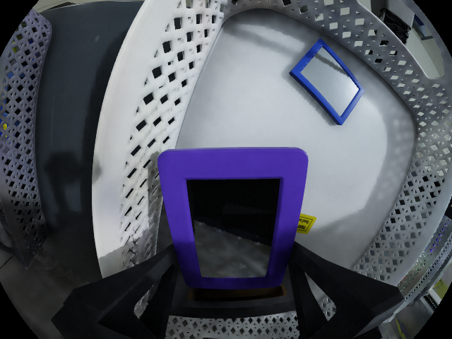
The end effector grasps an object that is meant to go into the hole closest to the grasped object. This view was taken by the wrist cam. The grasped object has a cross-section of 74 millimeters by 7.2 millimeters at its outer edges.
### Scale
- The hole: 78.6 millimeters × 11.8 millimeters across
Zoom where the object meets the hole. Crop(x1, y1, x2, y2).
crop(130, 79, 390, 339)
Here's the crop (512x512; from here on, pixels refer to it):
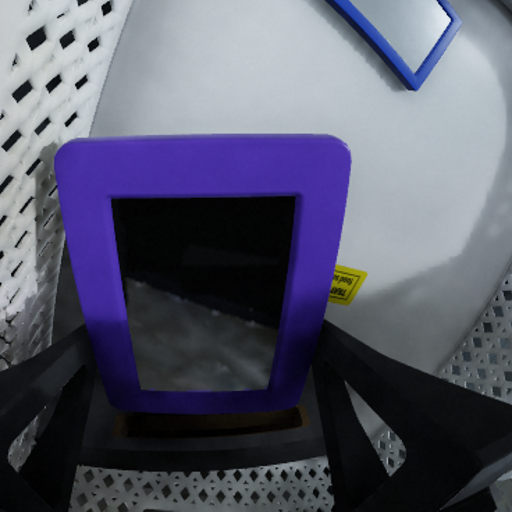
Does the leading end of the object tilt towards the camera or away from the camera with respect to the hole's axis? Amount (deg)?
away, 1°
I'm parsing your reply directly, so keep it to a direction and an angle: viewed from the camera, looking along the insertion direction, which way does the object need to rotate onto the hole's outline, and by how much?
counterclockwise 2°
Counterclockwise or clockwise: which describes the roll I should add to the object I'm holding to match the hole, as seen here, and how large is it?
Counterclockwise, 2°.
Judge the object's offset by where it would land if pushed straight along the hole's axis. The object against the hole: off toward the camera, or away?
toward the camera
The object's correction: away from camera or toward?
Away from the camera.
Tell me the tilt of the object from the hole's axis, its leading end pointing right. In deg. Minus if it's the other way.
-1
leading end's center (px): (203, 408)
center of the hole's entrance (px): (211, 425)
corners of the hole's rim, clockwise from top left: (123, 415), (297, 405), (303, 426), (119, 436)
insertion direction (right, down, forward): [0.04, 0.95, 0.30]
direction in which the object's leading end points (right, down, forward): [0.03, 0.95, 0.32]
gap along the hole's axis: 17.3 mm
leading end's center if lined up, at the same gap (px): (211, 404)
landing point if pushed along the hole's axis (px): (204, 429)
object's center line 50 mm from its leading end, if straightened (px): (200, 317)
